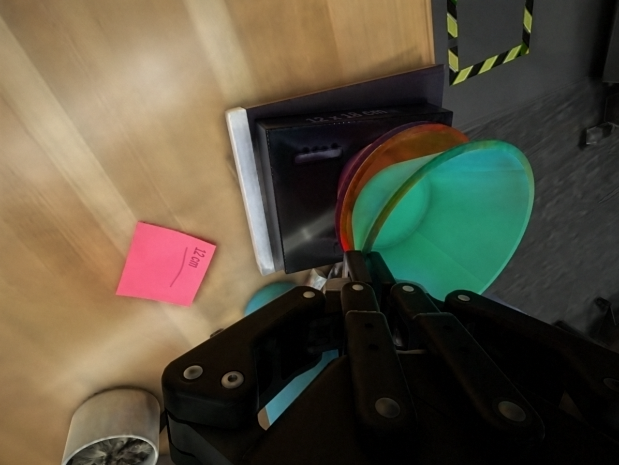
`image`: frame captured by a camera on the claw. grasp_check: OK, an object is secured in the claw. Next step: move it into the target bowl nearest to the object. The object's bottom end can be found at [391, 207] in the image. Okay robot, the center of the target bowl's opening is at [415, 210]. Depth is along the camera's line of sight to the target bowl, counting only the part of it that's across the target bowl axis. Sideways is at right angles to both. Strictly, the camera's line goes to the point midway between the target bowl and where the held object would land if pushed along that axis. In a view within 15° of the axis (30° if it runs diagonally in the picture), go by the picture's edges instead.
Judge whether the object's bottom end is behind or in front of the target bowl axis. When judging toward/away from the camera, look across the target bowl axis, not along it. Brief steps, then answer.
Leading end at [391, 207], target bowl at [415, 210]
Gap along the axis ≈ 4.0 mm
Pushed straight in, it lands at [387, 205]
Its miss has a component of 25.8 px toward the viewer
Scale that way ≈ 1.04 px/mm
Offset = 25.8 / 1.04 = 24.8 mm
Answer: in front
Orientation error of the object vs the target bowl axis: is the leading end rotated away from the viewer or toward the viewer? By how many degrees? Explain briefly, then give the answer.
If it were straight, the object would be seen about 42° from end-on
It's seen about 46° from end-on
Its rear end leans 46 - 42 = 4° away from the viewer, so its leading end points toward the viewer
Answer: 4 degrees toward
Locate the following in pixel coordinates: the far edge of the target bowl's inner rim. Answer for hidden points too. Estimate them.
[456, 237]
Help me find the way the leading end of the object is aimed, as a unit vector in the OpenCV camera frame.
[-0.41, -0.47, 0.78]
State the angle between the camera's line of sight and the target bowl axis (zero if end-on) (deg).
46
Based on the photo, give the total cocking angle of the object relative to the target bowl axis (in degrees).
4
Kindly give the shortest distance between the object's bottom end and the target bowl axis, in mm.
25.9
